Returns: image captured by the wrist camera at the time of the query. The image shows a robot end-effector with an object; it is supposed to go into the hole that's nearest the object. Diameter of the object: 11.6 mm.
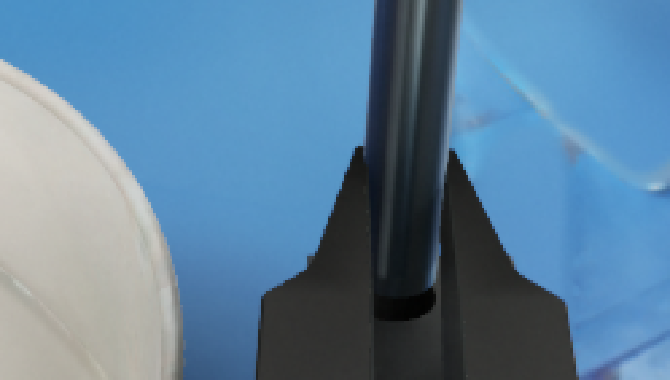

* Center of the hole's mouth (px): (392, 295)
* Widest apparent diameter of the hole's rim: 88 px
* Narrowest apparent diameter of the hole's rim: 50 px
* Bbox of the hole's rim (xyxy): [348, 270, 436, 321]
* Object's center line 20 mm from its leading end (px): (406, 153)
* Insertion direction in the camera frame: [-0.08, 0.95, 0.31]
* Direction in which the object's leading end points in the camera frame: [-0.08, 0.90, 0.42]
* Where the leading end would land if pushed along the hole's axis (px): (393, 303)

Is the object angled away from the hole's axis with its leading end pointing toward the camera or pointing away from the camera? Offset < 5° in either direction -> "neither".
Away

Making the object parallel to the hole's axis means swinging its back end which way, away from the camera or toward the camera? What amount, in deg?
6° away

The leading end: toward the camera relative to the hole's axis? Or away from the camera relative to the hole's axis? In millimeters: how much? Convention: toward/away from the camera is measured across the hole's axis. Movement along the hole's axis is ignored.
2.1 mm toward

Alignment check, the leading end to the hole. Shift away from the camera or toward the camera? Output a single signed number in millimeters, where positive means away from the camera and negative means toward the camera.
2.1

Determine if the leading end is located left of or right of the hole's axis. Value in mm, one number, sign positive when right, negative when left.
0.3
